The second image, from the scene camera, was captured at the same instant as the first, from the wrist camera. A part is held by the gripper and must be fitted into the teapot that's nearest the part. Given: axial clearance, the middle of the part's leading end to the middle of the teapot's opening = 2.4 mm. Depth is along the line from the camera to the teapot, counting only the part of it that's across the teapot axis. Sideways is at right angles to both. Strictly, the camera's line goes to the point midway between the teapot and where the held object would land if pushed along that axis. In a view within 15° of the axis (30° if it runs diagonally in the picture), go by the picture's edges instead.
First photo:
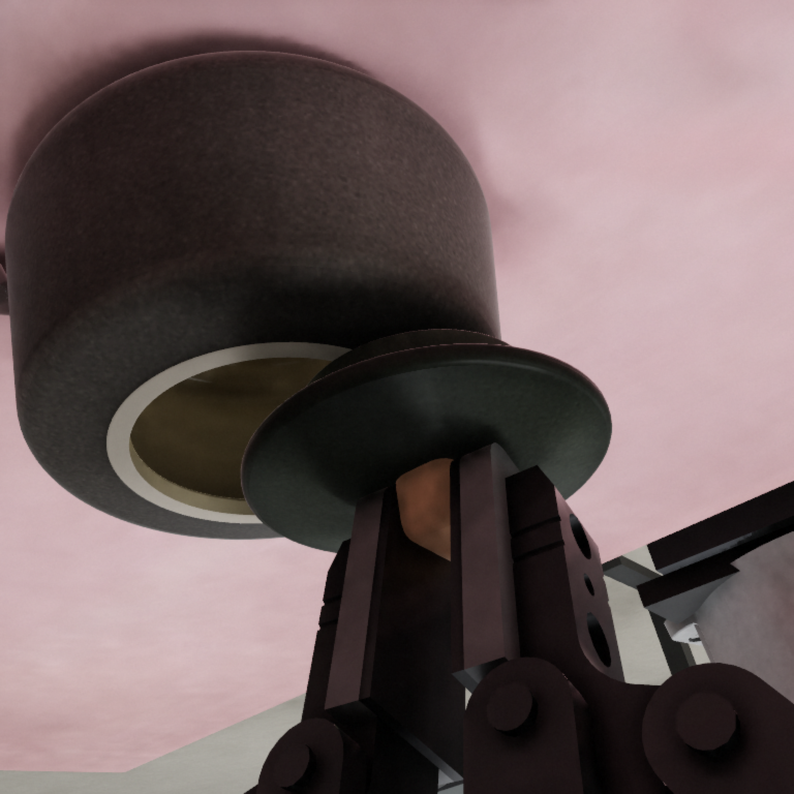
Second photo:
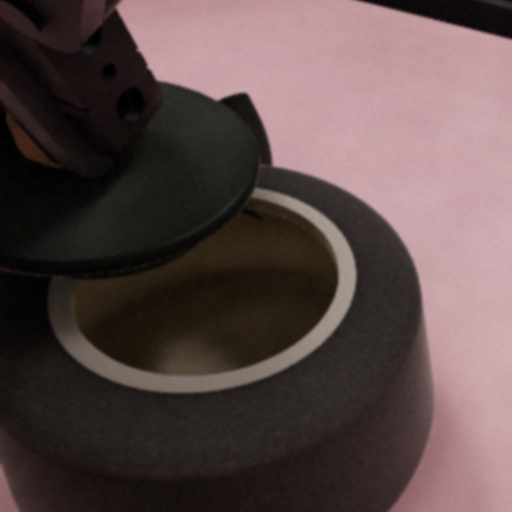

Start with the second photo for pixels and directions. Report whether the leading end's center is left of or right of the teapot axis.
Left
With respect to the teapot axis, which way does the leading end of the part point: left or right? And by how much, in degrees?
0°
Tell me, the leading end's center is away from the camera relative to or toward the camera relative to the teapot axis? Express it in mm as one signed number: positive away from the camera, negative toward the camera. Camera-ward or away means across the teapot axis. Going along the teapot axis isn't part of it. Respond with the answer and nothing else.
23.0
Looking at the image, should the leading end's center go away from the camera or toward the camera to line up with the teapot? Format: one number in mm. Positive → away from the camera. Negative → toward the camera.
-23.0
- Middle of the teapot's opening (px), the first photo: (277, 447)
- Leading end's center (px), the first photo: (417, 409)
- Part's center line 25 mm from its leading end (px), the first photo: (442, 541)
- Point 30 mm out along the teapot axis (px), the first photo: (290, 606)
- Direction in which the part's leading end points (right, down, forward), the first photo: [-0.14, -0.80, 0.58]
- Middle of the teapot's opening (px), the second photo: (211, 273)
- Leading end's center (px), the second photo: (115, 208)
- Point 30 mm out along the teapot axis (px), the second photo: (184, 152)
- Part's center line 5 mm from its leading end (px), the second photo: (109, 189)
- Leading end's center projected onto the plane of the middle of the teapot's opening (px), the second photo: (118, 216)
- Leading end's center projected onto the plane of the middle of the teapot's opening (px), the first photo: (414, 398)
